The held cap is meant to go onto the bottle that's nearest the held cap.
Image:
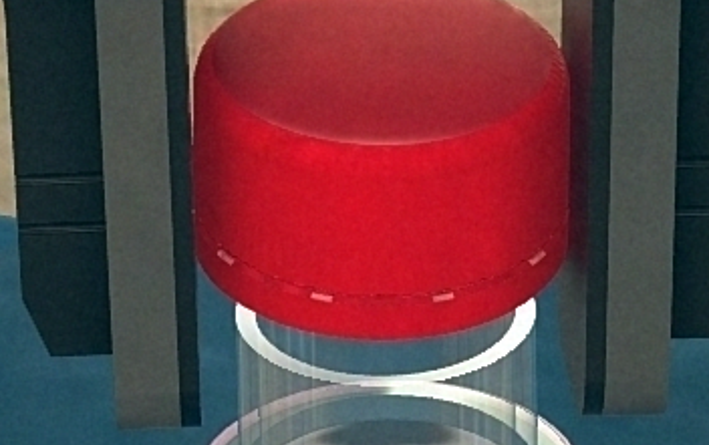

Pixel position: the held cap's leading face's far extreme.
(378, 135)
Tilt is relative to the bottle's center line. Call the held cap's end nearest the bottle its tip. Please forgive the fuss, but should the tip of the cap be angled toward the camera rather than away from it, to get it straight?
Yes
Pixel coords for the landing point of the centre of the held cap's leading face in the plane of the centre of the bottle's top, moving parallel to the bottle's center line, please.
(381, 316)
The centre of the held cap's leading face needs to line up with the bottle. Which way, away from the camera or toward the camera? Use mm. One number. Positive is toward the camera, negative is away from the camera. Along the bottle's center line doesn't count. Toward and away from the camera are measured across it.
-1.2
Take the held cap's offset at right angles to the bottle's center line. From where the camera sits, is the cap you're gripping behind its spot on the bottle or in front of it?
In front
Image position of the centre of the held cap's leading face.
(379, 234)
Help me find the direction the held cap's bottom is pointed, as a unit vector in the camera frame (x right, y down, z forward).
[-0.01, 0.86, 0.51]
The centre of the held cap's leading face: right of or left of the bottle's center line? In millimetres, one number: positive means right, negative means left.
-0.3
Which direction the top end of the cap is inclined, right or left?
It is inclined to the right.
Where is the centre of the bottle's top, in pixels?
(385, 309)
